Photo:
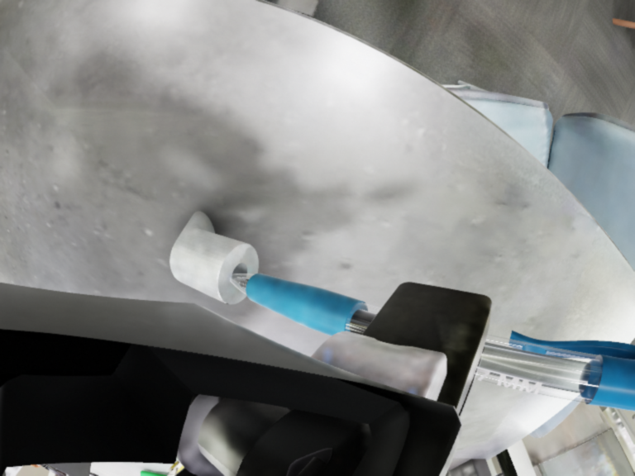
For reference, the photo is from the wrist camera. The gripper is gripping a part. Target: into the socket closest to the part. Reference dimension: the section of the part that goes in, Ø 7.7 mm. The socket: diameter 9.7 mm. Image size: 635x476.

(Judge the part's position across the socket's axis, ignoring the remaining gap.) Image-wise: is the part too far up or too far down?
Too far down
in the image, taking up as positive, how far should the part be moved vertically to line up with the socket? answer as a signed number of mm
+2.2 mm
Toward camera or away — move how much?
6.0 mm away from the camera.
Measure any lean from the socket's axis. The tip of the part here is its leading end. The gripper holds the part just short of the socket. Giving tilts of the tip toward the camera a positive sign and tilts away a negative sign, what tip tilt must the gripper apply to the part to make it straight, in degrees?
+17°
